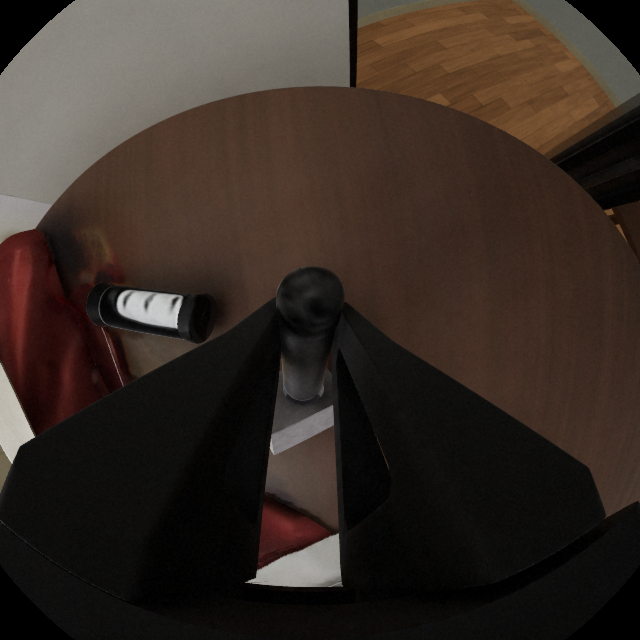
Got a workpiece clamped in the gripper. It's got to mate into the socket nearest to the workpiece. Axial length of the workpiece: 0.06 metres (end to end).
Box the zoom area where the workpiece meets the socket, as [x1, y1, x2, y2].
[130, 230, 360, 460]
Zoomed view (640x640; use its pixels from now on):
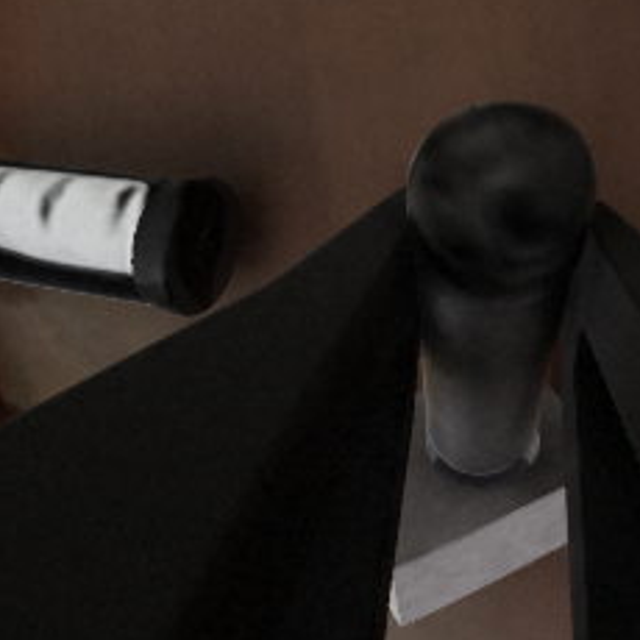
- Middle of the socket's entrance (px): (482, 439)
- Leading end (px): (479, 434)
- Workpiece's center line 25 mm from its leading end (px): (484, 352)
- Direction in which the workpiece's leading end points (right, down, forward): [-0.08, 0.61, 0.79]
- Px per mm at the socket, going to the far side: 5.2
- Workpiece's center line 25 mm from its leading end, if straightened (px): (485, 317)
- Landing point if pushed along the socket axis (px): (479, 440)
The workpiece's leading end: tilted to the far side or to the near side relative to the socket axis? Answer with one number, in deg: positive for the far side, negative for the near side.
13
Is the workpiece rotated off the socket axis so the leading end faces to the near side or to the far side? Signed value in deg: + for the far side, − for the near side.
13
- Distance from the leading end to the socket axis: 0.5 mm
